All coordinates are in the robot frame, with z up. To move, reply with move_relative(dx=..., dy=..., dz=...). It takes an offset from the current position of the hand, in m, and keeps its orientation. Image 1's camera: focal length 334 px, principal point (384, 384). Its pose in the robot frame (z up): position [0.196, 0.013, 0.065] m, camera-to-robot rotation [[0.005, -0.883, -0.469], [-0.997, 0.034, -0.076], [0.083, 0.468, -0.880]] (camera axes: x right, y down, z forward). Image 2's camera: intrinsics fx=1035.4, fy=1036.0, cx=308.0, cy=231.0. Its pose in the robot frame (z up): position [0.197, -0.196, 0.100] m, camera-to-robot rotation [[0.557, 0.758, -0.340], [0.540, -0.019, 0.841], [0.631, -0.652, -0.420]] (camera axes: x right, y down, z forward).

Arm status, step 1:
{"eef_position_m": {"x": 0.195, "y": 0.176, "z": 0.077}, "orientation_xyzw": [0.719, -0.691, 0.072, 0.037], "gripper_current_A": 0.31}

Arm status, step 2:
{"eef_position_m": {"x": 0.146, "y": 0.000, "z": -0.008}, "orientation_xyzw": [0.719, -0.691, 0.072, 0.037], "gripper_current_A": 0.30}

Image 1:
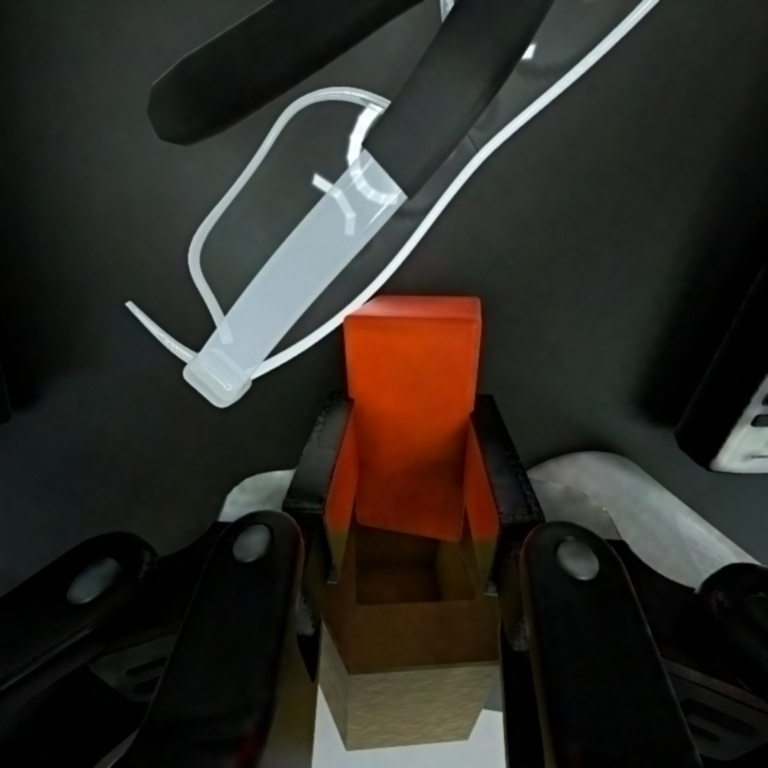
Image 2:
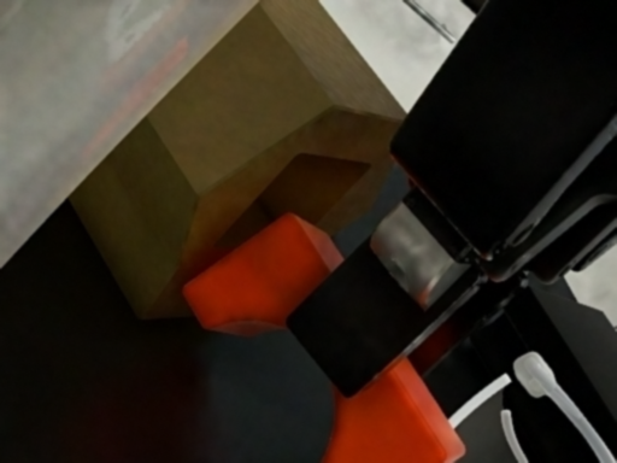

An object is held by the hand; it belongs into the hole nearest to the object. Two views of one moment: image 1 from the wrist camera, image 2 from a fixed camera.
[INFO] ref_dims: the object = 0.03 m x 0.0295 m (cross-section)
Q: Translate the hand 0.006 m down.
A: move_relative(dx=0.000, dy=0.000, dz=-0.006)
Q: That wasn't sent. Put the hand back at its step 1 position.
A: move_relative(dx=0.049, dy=0.176, dz=0.085)
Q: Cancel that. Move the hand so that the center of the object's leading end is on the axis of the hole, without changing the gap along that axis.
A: move_relative(dx=0.000, dy=0.004, dz=0.014)
